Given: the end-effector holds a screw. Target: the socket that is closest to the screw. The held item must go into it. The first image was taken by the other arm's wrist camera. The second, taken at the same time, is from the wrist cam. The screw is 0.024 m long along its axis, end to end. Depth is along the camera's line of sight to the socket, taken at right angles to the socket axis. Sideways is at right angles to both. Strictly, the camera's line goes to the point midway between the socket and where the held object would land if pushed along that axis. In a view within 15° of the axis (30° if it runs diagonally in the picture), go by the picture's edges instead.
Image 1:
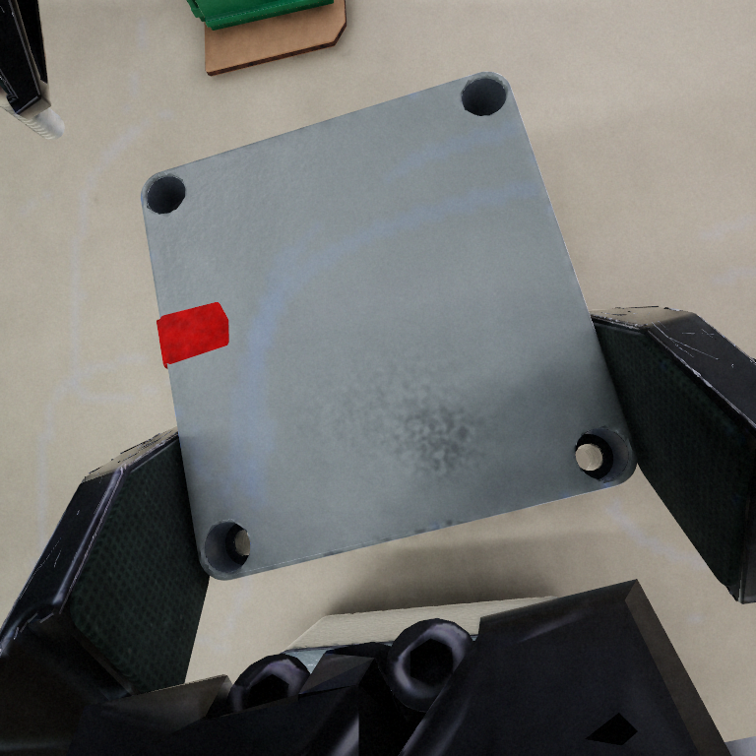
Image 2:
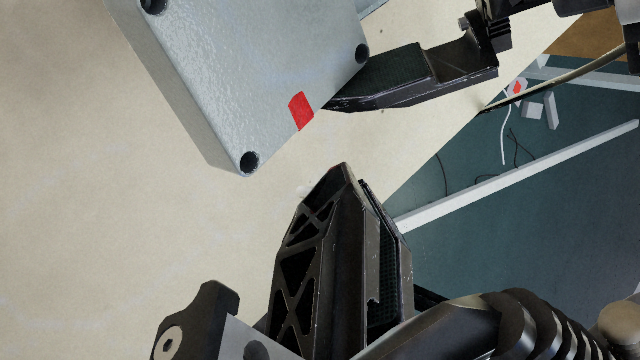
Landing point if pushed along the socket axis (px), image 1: [137, 199]

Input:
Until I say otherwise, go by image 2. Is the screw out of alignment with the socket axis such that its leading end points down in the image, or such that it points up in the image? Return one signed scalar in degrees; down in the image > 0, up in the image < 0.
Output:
12
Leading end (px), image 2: [298, 191]

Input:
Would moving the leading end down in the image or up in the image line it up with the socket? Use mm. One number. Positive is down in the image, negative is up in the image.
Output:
-3.6

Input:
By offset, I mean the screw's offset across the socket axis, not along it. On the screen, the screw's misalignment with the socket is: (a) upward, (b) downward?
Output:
(b) downward
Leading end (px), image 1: [54, 129]

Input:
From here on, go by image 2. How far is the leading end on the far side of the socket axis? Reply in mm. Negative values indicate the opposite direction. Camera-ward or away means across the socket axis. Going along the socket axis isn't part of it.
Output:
4.6

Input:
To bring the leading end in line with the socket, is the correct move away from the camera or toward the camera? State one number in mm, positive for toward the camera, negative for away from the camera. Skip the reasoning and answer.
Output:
4.6
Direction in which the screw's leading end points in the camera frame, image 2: [-0.79, -0.05, 0.62]
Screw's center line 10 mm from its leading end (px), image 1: [11, 96]
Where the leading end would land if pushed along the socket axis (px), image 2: [254, 175]
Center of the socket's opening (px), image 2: [249, 162]
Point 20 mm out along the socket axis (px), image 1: [99, 131]
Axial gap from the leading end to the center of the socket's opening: 22.8 mm
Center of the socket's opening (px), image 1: [164, 193]
